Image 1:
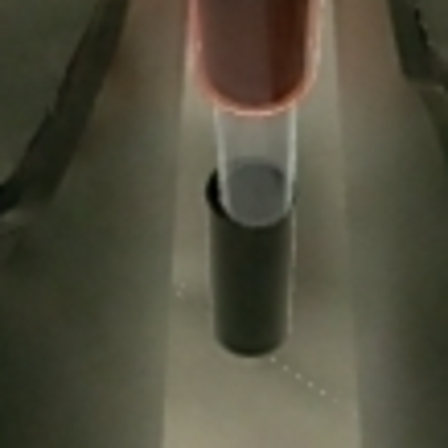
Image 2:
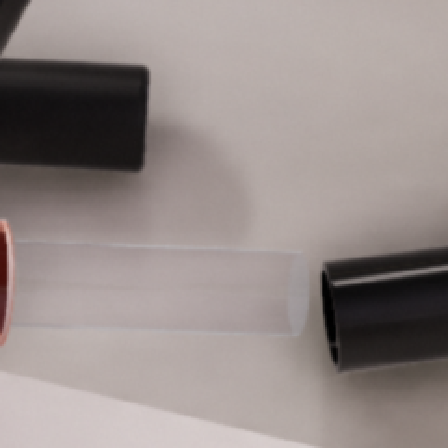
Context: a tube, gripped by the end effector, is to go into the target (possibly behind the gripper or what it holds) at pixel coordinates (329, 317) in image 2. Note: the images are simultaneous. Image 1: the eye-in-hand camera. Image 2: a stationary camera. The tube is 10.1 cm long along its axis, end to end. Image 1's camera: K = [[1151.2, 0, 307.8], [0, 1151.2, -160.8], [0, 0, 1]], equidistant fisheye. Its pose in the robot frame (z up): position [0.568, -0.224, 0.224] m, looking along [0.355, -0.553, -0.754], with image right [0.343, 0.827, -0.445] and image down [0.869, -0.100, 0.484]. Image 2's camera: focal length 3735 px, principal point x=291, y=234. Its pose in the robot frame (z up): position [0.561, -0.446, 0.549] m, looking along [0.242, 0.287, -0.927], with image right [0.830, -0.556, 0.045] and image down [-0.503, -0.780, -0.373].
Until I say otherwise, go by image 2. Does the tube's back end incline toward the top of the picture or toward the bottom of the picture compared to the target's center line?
up

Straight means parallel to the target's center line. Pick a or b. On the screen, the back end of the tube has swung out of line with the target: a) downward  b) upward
b

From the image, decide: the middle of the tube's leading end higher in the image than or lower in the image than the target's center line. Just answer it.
higher

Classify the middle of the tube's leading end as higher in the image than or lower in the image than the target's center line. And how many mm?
3 mm higher

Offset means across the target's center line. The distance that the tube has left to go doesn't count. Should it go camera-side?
No.

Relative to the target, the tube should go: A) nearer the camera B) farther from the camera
B

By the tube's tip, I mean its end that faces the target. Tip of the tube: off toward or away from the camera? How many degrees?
Away, 9°

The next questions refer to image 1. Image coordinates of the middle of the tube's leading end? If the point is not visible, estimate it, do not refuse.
x=256, y=194

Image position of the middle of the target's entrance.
x=250, y=189

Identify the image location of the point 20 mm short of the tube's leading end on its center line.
x=255, y=128

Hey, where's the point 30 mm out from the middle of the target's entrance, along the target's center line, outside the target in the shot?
x=250, y=46

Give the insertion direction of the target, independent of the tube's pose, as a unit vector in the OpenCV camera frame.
[-0.03, 0.83, 0.56]

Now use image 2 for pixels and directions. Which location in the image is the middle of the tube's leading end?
x=298, y=293

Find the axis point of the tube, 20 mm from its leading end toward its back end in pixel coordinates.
x=135, y=287

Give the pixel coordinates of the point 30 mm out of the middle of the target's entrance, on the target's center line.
x=83, y=350

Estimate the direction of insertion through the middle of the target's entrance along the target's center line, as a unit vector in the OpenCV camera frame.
[0.99, -0.13, 0.10]

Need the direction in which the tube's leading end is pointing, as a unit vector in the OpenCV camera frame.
[0.97, 0.04, 0.25]

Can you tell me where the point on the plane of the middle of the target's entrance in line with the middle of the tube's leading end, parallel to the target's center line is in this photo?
x=327, y=289

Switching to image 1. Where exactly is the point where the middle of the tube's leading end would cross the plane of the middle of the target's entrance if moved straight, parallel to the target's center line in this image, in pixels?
x=256, y=209

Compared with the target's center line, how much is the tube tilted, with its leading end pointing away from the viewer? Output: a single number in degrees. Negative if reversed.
13
